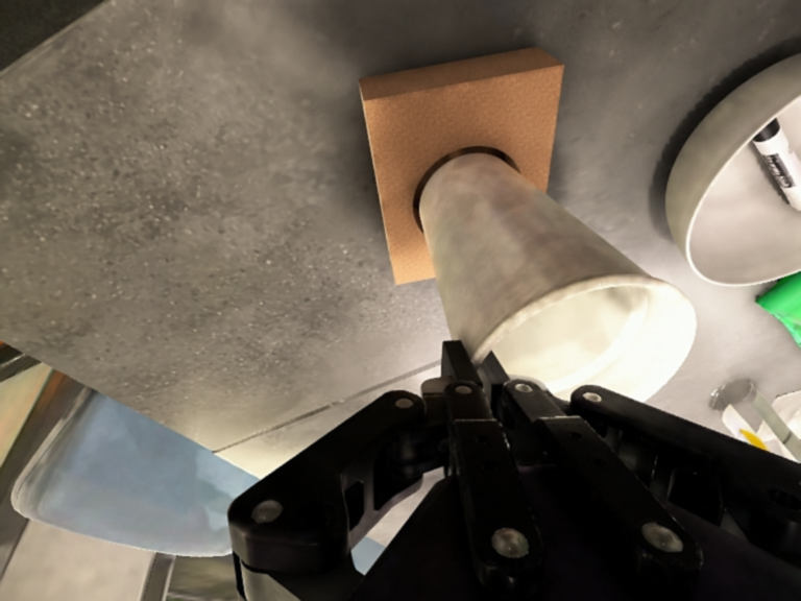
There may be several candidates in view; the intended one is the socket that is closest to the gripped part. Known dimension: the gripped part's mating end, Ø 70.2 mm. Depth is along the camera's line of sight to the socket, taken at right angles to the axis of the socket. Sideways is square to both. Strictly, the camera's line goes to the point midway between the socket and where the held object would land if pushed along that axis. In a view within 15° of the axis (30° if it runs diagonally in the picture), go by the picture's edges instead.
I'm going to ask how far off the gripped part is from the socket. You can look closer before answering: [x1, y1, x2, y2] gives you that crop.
[240, 90, 640, 490]
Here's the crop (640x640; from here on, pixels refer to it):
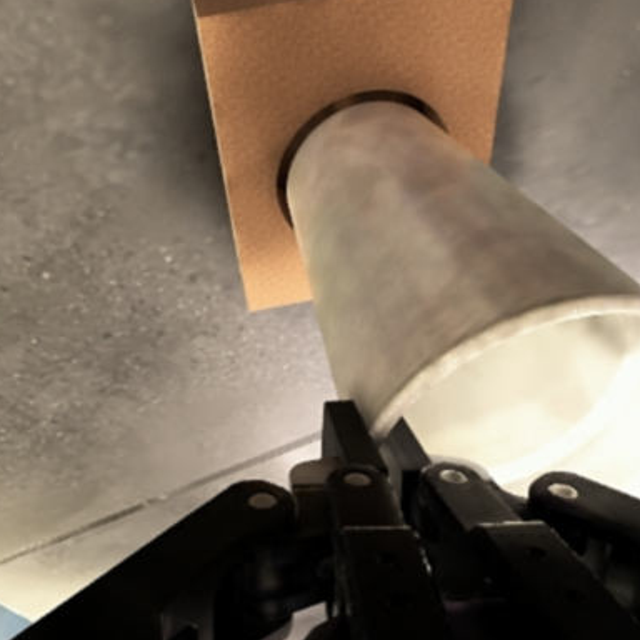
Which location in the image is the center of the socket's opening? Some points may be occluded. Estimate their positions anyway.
[364, 177]
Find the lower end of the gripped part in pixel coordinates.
[364, 179]
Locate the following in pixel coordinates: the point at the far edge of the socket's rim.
[395, 238]
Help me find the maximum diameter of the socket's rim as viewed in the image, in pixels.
185 px
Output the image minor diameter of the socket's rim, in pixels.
148 px
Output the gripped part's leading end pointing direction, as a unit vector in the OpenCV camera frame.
[-0.17, -0.63, 0.76]
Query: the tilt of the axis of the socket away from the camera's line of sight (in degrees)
35°
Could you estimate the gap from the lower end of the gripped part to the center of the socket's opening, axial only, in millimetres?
2.5 mm
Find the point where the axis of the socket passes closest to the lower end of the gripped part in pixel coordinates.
[366, 180]
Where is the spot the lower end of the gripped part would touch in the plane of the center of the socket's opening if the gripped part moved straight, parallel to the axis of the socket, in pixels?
[362, 176]
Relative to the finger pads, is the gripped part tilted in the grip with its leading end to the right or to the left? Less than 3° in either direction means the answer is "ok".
Left
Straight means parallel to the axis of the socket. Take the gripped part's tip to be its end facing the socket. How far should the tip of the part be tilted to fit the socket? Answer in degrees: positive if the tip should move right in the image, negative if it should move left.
+3°
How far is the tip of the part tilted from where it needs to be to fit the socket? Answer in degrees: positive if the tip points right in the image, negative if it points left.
-3°
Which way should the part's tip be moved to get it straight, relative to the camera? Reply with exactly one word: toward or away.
toward
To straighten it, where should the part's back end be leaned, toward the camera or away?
It should be leaned away from the camera.
